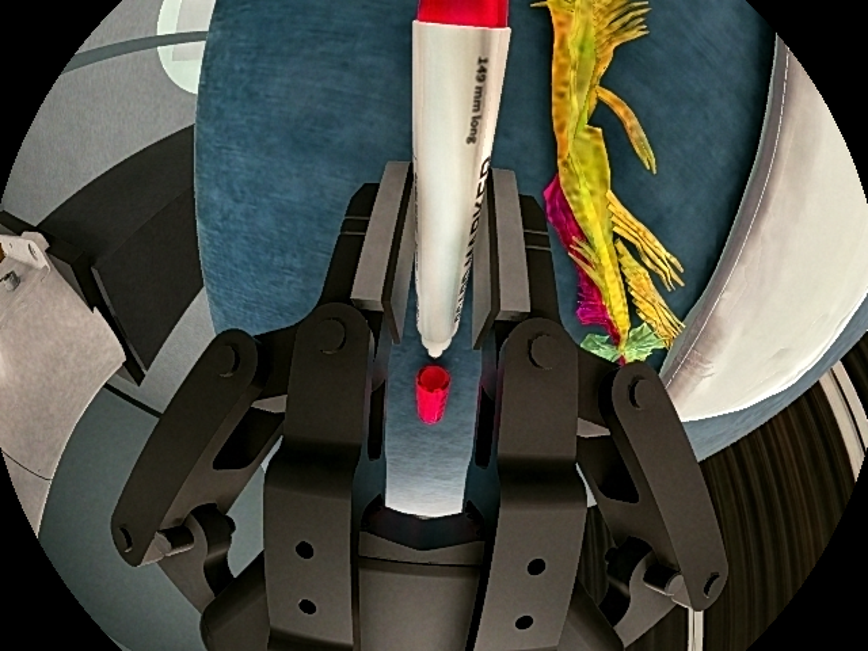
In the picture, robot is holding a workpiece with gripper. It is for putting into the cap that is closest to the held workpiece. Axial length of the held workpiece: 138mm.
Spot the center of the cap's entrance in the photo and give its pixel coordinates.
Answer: (433, 378)
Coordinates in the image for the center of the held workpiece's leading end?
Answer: (434, 357)
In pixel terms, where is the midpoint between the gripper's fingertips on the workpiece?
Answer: (447, 211)
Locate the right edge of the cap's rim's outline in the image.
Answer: (445, 379)
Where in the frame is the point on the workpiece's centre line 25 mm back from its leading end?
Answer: (436, 332)
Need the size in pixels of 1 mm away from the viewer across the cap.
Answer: 1.7
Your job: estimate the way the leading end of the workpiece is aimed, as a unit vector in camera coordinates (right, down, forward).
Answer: [-0.03, 0.48, 0.87]
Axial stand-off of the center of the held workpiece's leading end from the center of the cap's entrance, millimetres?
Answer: 14.3 mm
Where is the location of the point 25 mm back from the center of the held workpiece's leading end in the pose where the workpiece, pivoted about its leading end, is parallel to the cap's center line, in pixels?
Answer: (437, 320)
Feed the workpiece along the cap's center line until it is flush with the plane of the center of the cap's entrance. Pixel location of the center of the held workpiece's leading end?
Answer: (433, 374)
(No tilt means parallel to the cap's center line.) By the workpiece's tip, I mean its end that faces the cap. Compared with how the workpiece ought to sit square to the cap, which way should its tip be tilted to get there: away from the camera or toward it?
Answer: Toward it
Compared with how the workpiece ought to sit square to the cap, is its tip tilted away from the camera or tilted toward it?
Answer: Away from the camera
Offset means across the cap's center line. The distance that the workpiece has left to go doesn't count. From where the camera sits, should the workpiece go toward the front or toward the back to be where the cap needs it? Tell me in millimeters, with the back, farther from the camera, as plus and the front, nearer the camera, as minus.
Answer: -2.8 mm
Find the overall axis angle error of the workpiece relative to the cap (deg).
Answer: 14
